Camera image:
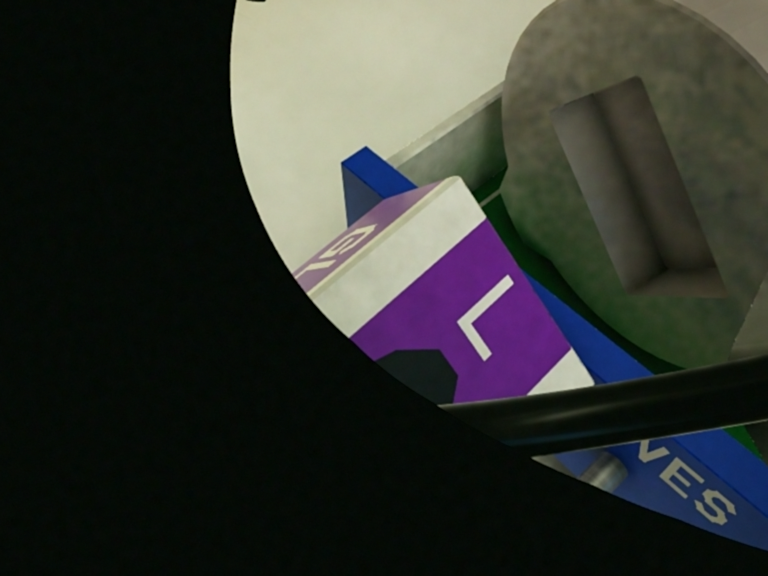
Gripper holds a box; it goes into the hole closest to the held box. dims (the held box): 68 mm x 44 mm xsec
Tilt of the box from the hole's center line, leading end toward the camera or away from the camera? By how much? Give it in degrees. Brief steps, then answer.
If it were straight, the box would be seen about 66° from end-on
It's seen about 64° from end-on
Its back end leans 66 - 64 = 2° toward the camera, so its leading end points away from the camera
Answer: Away, 2 degrees

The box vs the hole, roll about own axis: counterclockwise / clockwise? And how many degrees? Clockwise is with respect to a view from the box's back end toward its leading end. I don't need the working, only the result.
Clockwise, 1 degree

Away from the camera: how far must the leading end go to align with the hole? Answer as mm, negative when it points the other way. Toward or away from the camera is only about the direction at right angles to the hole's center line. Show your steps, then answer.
Leading end at [485, 285], hole at [632, 198]
Gap along the axis ≈ 57.5 mm
Pushed straight in, it lands at [633, 197]
Its miss has a component of 1.6 px toward the camera
Scale that way ≈ 2.1 px/mm
Offset = 1.6 / 2.1 = 0.8 mm
Answer: 0.8

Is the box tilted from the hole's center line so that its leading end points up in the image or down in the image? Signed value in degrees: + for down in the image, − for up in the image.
-11

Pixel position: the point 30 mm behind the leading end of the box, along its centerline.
[411, 353]

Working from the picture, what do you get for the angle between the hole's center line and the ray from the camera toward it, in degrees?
53 degrees

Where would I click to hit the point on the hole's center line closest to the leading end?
[484, 286]
